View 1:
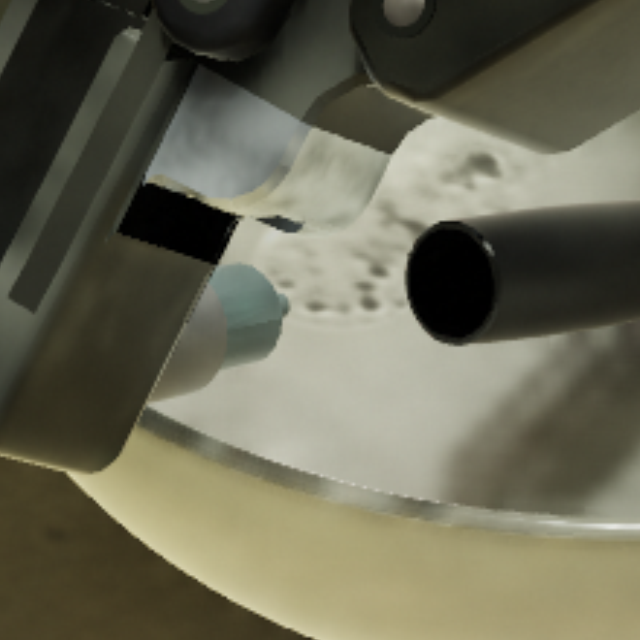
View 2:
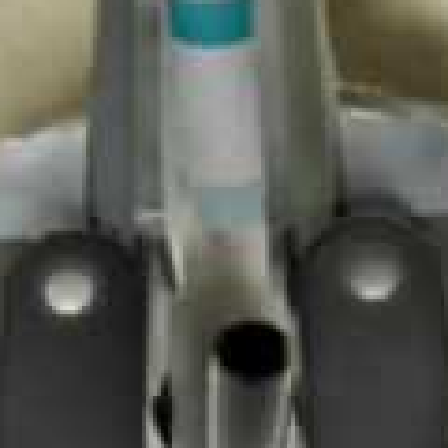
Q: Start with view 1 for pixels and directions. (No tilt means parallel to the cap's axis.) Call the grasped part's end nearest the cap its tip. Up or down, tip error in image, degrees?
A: Up 3°
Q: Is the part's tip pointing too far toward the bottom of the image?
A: No
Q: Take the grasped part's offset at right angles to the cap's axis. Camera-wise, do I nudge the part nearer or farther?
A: farther
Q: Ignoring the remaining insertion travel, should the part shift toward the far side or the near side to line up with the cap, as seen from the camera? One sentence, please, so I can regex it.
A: It should shift toward the far side.
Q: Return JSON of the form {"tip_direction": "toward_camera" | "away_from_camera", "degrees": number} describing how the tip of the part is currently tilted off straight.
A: {"tip_direction": "away_from_camera", "degrees": 4}
